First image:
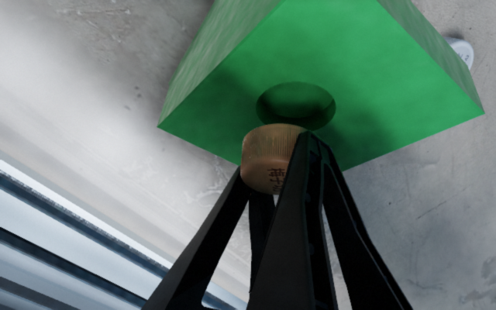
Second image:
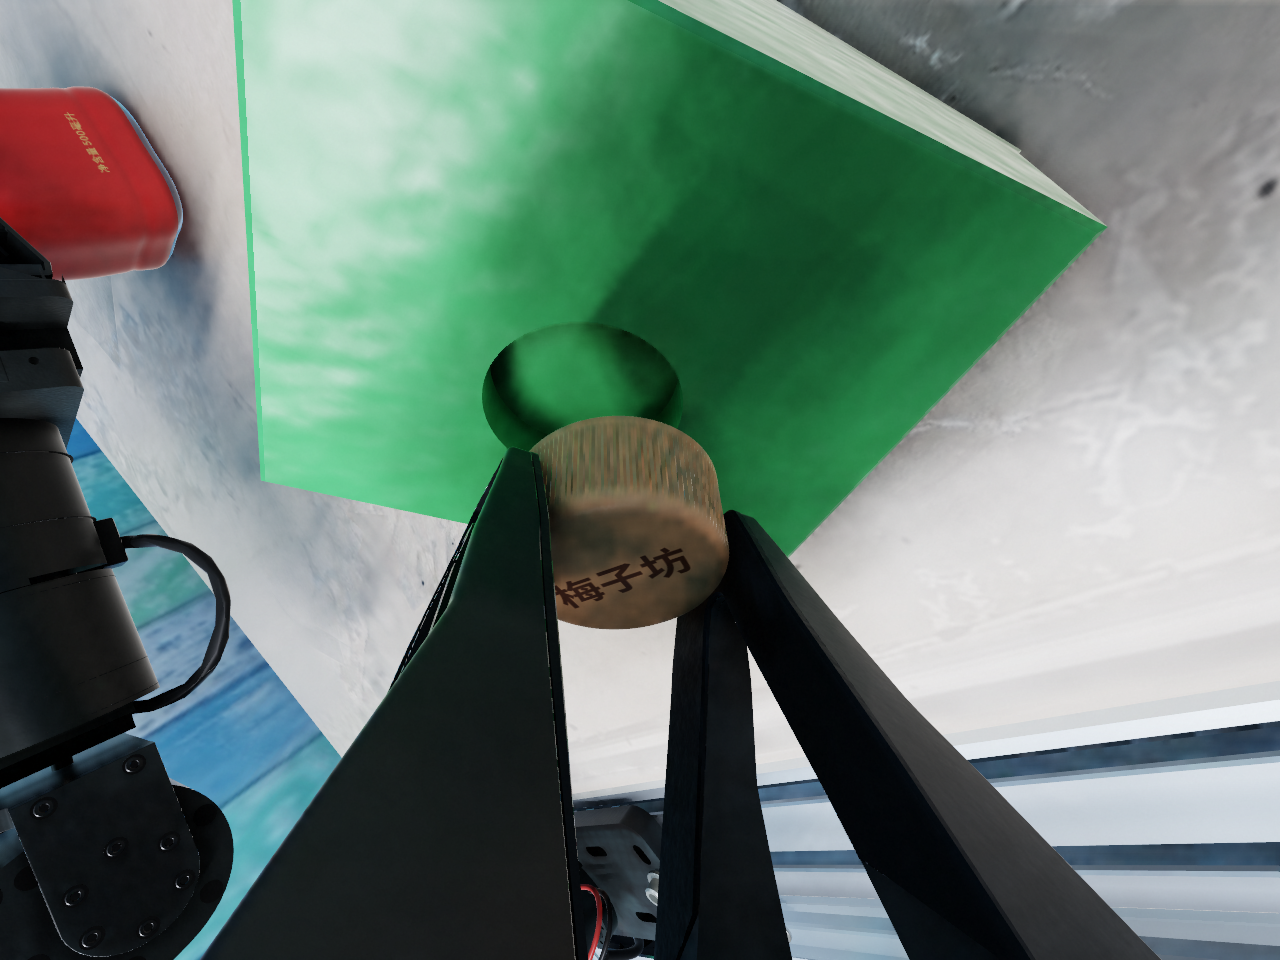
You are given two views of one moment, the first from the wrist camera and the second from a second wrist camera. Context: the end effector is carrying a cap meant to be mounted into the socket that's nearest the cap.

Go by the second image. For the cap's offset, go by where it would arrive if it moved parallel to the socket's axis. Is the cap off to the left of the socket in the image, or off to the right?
It's off to the right.
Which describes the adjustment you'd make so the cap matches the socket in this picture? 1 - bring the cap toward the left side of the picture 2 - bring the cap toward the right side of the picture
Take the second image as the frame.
1
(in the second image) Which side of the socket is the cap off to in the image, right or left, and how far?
Right, 5 mm
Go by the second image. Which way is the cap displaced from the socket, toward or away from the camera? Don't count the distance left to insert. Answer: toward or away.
away
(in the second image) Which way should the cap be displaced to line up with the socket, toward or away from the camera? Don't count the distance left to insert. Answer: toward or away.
toward
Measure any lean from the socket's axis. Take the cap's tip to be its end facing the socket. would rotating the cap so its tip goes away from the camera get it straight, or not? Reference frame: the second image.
no
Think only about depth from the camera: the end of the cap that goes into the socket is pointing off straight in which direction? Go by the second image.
Away from the camera
